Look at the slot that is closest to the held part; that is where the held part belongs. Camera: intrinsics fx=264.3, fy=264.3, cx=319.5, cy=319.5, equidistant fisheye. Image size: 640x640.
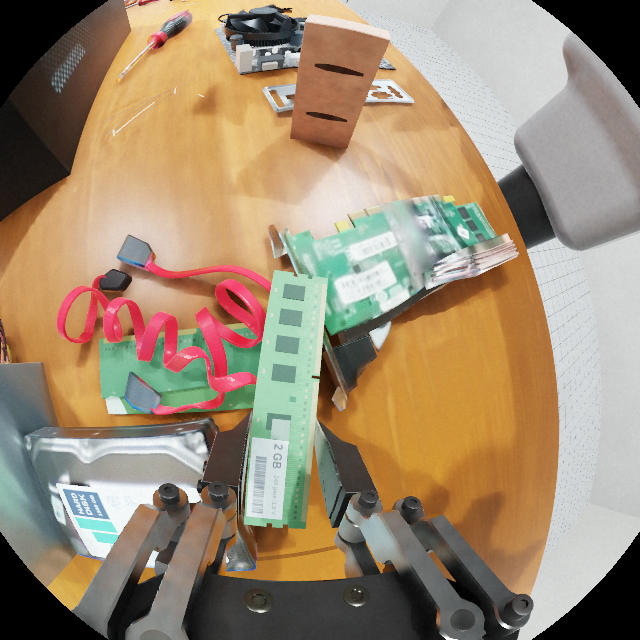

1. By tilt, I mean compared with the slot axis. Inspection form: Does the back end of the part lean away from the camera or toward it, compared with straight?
The back end leans 12° toward the camera.
